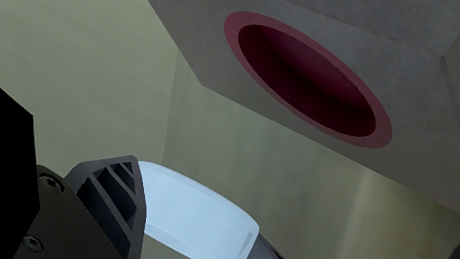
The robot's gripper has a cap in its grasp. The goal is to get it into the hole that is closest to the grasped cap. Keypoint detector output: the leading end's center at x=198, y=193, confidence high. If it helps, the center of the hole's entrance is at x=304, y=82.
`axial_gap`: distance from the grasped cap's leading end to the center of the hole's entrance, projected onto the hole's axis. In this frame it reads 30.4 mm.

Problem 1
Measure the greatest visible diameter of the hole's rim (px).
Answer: 168 px
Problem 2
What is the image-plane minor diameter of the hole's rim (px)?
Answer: 58 px
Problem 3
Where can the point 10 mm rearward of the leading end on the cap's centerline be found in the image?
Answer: x=177, y=232
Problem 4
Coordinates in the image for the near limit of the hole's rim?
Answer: x=324, y=57
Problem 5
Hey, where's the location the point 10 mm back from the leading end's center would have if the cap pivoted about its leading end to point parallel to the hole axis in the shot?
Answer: x=170, y=228
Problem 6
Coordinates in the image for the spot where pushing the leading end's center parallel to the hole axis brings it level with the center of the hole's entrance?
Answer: x=276, y=93
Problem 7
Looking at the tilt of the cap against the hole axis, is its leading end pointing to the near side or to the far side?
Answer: Near side
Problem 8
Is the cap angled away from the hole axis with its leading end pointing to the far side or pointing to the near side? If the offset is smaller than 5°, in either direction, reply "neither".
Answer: neither
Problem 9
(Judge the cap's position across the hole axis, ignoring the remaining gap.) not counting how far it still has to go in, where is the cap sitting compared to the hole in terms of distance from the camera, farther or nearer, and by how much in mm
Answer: farther, 18 mm
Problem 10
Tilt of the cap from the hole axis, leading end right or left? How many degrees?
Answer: Left, 10°
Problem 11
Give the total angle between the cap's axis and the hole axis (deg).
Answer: 11°
